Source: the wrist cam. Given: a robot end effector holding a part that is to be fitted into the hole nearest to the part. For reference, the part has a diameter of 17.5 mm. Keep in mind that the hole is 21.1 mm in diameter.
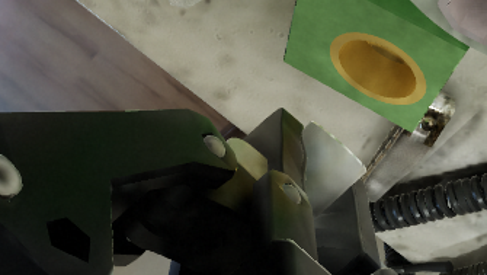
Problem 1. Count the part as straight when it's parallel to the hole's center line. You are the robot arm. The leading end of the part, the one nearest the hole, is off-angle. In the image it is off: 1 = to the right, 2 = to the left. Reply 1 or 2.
1
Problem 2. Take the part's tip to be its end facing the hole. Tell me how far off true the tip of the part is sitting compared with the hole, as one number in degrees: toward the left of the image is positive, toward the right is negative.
-11°
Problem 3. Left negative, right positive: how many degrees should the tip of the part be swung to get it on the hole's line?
-11°
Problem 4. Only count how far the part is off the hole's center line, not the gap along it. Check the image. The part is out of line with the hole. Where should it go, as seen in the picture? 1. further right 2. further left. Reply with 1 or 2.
2
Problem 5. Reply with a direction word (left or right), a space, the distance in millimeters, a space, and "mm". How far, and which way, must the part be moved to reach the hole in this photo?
left 1.7 mm
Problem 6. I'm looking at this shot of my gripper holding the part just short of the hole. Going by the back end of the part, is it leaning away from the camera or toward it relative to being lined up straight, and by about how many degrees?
Away from the camera, 20°
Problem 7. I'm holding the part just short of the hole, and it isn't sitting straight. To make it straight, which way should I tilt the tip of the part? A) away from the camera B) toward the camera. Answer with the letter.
A
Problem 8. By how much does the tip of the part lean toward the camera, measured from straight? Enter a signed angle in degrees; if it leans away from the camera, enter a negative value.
20°
